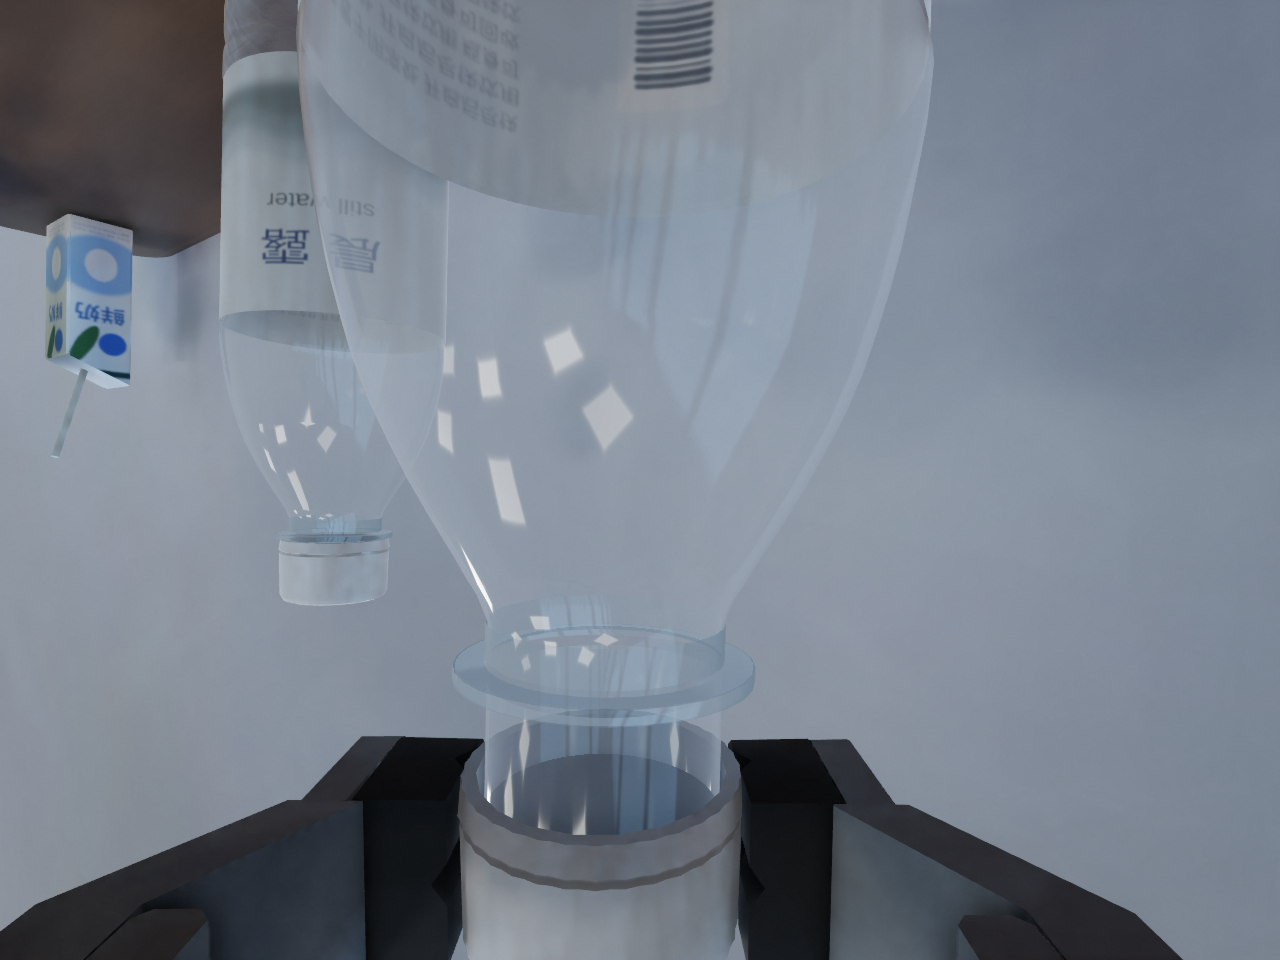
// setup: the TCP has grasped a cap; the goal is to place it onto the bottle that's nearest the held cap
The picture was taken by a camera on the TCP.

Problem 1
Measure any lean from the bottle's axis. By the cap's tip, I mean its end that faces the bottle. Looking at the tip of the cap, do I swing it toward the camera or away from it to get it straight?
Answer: Away
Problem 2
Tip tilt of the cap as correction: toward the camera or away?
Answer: As correction, the tip should be tilted 2° away from the camera.
